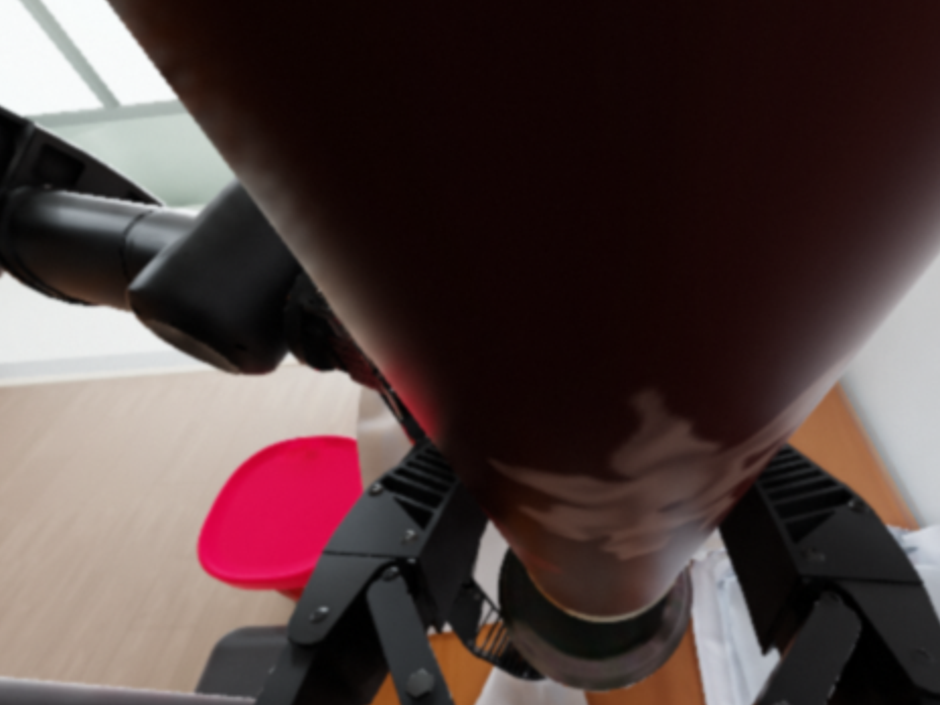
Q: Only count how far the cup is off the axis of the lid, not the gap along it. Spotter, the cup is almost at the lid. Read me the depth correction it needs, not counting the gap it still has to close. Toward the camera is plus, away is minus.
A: +8.2 mm

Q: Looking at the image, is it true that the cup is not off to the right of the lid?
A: No

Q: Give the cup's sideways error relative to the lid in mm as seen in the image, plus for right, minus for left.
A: +3.4 mm

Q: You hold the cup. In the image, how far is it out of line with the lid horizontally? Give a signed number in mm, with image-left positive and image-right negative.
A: -3.4 mm
